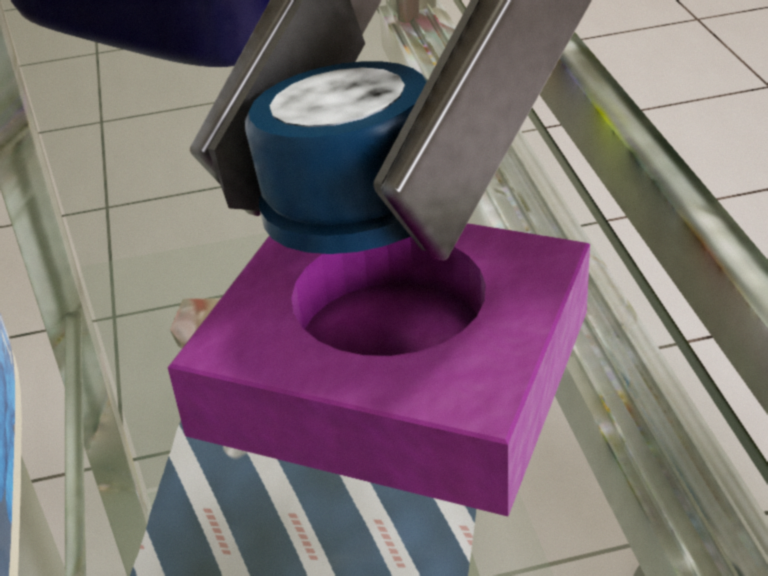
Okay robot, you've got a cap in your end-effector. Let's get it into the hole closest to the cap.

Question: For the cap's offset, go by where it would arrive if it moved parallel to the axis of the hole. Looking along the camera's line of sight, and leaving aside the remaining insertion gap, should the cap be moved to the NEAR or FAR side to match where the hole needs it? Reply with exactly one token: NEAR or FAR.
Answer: NEAR
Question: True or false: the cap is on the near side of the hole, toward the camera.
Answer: False
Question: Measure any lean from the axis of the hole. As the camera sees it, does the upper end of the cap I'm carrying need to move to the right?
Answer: Yes
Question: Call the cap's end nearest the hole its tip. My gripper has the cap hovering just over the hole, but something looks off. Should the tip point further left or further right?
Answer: Further left.
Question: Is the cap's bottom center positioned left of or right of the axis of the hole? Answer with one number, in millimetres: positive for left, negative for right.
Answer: 4.8
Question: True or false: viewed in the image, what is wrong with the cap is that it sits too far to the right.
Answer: False
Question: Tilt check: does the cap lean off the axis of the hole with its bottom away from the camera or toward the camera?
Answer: Toward
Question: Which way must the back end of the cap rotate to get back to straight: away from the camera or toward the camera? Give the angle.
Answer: Toward the camera, 6°
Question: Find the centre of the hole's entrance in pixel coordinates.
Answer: [388, 290]
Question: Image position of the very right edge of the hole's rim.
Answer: [485, 281]
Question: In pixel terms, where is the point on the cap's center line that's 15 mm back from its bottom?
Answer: [345, 139]
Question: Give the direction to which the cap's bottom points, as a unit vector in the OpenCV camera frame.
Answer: [0.16, 0.83, 0.53]
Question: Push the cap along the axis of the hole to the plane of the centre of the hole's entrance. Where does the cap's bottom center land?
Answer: [366, 286]
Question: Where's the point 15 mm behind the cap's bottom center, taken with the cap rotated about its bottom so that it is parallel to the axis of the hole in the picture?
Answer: [352, 142]
